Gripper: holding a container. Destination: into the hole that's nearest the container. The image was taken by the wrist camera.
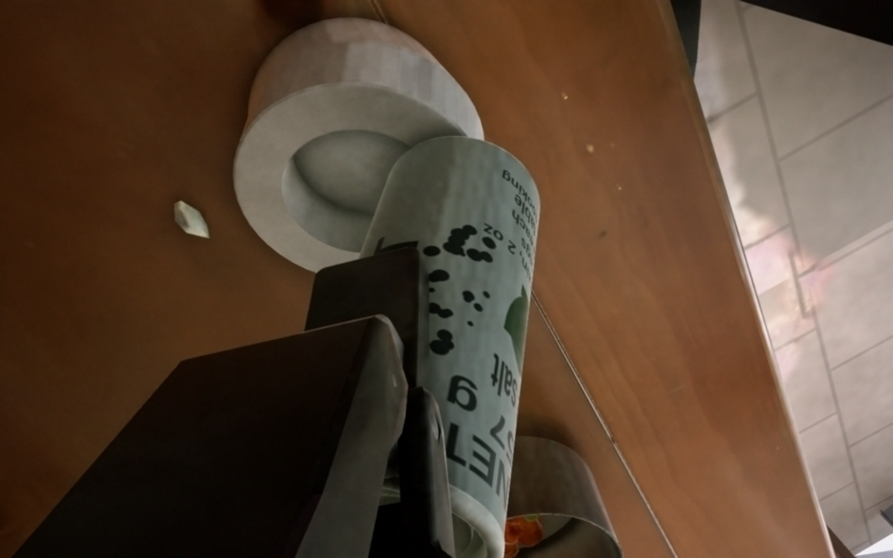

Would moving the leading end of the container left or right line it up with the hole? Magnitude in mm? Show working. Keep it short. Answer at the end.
Leading end at (462, 199), hole at (361, 196)
Gap along the axis ≈ 4.6 mm
Pushed straight in, it lands at (462, 189)
Its miss has a component of 100.5 px right
Scale that way ≈ 3.7 px/mm
Offset = 100.5 / 3.7 = 27.2 mm
Answer: left, 27.2 mm
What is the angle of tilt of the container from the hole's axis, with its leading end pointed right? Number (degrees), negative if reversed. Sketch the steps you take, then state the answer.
Leading end at (462, 199)
50 mm back along its center line: (428, 341)
If it were straight, that would be at (465, 347)
The difference has a component of 37.3 px left
At about 4.62 px/mm, that's 37.3 / 4.62 = 8.1 mm
Its tail end leans asin(8.1 / 50) = 9° that way, so its leading end points right
Answer: 9
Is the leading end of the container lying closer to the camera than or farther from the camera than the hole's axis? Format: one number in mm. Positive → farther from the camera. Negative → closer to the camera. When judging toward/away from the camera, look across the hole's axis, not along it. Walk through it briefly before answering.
Leading end at (462, 199), hole at (361, 196)
Gap along the axis ≈ 4.6 mm
Pushed straight in, it lands at (462, 189)
Its miss has a component of 13.3 px closer to the camera
Scale that way ≈ 2.9 px/mm
Offset = 13.3 / 2.9 = 4.6 mm
Answer: -4.6
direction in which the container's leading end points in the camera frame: [0.16, -0.69, 0.71]
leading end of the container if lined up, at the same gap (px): (359, 206)
